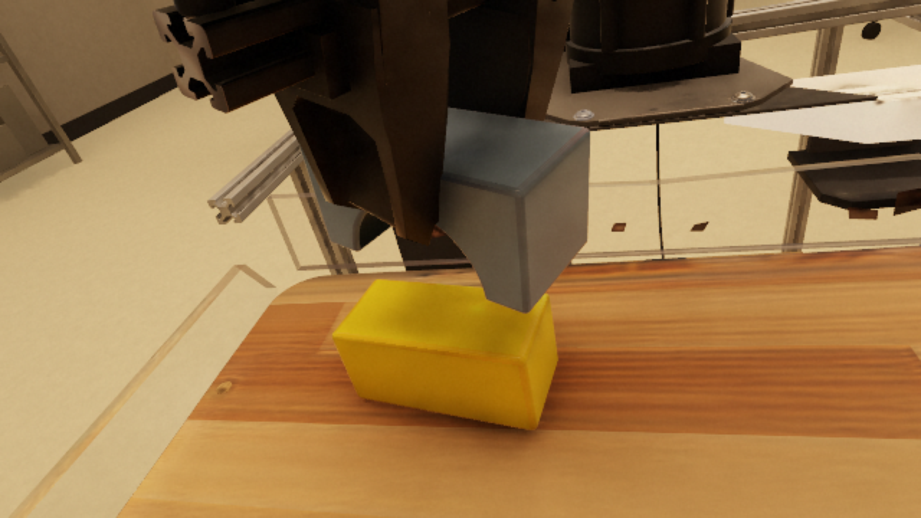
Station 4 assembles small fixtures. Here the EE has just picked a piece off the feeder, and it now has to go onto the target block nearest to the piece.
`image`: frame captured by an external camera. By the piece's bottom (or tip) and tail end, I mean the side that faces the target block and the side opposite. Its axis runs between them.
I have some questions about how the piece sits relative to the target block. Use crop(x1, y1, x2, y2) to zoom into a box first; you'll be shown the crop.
crop(260, 28, 750, 518)
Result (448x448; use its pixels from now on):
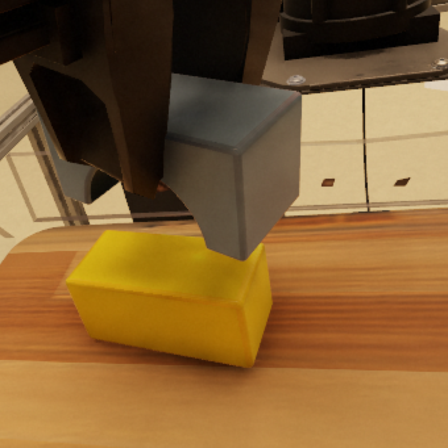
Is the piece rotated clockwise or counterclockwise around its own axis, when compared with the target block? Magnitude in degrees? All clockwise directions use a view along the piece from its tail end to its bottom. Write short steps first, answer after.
Across its bottom, its midline runs from (97, 172) to (275, 228)
Matched to the target block, that would run from (82, 185) to (285, 210)
So it's rolled about 14° clockwise
So: Clockwise, 14°
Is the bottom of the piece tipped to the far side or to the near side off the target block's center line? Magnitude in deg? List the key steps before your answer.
Bottom at (175, 197)
10 mm back along its center line: (170, 166)
If it were straight, that would be at (168, 165)
The difference has a component of 1.1 px to the near side
At about 1.75 px/mm, that's 1.1 / 1.75 = 0.6 mm
Its tail end leans asin(0.6 / 10) = 3° that way, so its bottom points to the far side
So: Far side, 3°
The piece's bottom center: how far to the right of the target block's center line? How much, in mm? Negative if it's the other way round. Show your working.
Bottom at (175, 197), target block at (162, 260)
Gap along the axis ≈ 27.0 mm
Pushed straight on, it lands at (194, 270)
Its miss has a component of 27.8 px right
Scale that way ≈ 3.2 px/mm
Offset = 27.8 / 3.2 = 8.7 mm
So: 8.7
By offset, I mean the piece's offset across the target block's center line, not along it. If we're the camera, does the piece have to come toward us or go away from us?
away from us
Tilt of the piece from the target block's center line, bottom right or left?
Left
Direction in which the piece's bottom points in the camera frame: [0.12, 0.80, 0.59]
